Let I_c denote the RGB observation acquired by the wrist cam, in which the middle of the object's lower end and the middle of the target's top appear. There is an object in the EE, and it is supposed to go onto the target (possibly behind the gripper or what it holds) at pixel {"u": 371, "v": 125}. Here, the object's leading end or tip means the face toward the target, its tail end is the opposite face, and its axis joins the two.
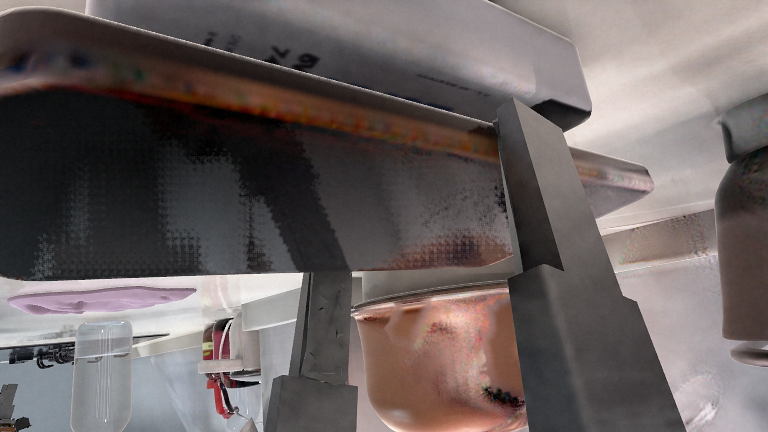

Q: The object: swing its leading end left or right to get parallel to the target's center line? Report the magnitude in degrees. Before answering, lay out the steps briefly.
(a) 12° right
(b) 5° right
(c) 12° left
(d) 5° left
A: Leading end at [386, 196]
10 mm back along its center line: [394, 230]
If it were straight, that would be at [390, 231]
The difference has a component of 3.4 px right
At about 3.75 px/mm, that's 3.4 / 3.75 = 0.9 mm
Its tail end leans asin(0.9 / 10) = 5° that way, so its leading end points left
So: b

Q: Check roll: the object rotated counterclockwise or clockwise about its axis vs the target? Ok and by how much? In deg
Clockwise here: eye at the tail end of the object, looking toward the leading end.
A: 2° clockwise

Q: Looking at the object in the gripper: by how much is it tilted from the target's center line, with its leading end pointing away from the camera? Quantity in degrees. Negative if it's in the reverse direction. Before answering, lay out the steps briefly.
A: Leading end at [386, 196]
10 mm back along its center line: [394, 230]
If it were straight, that would be at [390, 231]
The difference has a component of 0.8 px toward the camera
At about 0.84 px/mm, that's 0.8 / 0.84 = 1.0 mm
Its tail end leans asin(1.0 / 10) = 6° that way, so its leading end points away from the camera
So: 6

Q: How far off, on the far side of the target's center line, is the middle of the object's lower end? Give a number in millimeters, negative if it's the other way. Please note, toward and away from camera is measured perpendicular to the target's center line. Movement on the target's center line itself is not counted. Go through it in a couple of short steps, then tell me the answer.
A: Leading end at [386, 196], target at [371, 125]
Gap along the axis ≈ 25.5 mm
Pushed straight on, it lands at [375, 112]
Its miss has a component of 11.9 px toward the camera
Scale that way ≈ 1.57 px/mm
Offset = 11.9 / 1.57 = 7.6 mm
So: -7.6
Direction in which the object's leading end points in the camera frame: [-0.21, -0.91, 0.35]
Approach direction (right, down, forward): [-0.12, -0.96, 0.26]
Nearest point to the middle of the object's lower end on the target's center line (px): [381, 204]
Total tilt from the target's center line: 8°
